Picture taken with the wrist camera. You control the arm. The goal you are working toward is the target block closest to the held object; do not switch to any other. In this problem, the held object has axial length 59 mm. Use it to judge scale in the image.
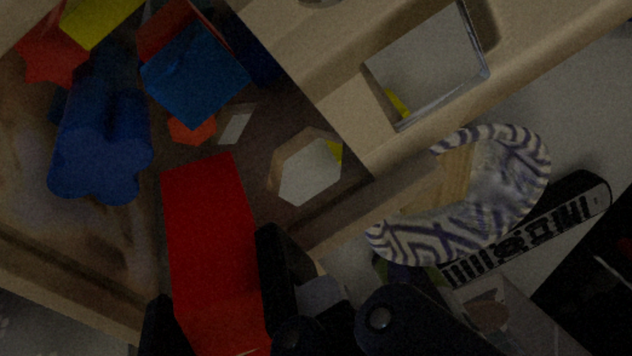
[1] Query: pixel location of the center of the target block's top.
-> (192, 126)
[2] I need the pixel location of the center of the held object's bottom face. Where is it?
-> (203, 186)
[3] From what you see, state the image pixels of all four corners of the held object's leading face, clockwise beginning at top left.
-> (157, 171), (230, 148), (245, 200), (179, 220)
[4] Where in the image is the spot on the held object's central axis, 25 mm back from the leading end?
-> (214, 235)
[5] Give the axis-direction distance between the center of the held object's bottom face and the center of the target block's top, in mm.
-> 52.0 mm
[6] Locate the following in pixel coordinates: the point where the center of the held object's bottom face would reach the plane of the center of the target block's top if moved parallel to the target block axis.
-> (189, 114)
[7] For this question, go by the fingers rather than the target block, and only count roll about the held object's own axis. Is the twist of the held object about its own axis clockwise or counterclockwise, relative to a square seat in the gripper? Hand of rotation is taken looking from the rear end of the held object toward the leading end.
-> Clockwise
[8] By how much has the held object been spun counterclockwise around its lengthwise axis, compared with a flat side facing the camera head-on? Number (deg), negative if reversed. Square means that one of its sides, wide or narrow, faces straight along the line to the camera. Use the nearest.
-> +6
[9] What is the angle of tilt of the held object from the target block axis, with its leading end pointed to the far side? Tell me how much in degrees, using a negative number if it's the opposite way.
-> +1
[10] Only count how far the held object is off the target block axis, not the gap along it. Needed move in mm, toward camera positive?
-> -7.9 mm
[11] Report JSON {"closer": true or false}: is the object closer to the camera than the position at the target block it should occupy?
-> {"closer": true}
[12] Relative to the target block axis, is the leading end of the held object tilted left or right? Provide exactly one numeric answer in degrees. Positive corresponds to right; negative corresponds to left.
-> -1
